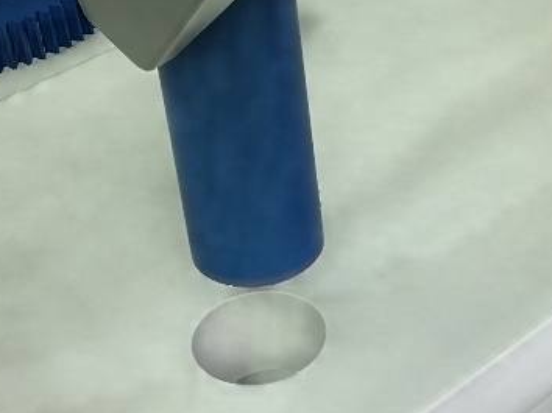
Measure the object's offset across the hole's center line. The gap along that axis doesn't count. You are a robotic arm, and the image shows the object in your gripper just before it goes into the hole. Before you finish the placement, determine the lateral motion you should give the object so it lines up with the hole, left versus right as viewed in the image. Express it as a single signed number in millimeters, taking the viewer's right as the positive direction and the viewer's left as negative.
-1.8 mm
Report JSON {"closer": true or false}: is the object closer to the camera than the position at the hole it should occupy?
{"closer": false}
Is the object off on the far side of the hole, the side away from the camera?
Yes
